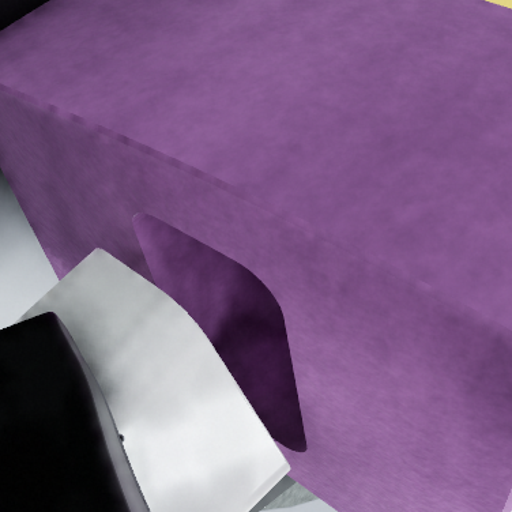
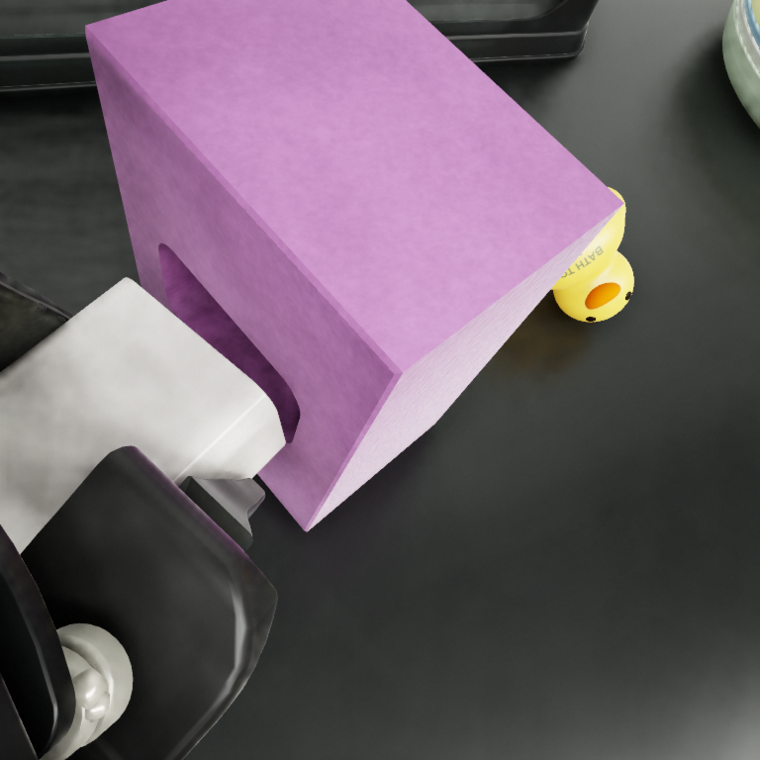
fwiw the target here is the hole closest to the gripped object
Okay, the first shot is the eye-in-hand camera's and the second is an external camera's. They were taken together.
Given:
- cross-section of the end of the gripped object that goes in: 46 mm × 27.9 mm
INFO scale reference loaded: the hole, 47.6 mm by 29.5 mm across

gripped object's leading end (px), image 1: (199, 365)
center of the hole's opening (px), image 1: (225, 344)
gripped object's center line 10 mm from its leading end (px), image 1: (152, 410)
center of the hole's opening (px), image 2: (227, 348)
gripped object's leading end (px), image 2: (207, 363)
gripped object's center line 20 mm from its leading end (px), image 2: (132, 427)
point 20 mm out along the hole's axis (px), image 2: (145, 399)
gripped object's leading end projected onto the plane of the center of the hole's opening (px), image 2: (227, 350)
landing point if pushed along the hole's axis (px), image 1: (222, 342)
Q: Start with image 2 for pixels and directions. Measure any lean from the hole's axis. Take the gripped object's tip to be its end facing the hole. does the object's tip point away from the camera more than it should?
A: no
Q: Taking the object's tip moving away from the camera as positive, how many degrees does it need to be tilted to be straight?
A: 2.0°
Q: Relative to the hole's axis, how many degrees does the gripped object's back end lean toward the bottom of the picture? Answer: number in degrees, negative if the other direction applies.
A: 8.4
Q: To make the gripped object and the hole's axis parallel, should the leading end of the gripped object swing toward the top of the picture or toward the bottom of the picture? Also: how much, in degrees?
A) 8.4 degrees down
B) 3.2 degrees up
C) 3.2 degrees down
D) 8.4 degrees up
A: A
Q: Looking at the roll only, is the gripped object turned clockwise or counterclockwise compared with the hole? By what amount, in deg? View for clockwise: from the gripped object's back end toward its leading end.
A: 9.5 degrees counterclockwise
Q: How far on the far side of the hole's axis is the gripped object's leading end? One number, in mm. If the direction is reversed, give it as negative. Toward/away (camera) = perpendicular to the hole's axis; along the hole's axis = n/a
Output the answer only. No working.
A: 0.6
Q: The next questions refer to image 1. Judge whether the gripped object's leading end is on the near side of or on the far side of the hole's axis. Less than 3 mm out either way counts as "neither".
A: neither
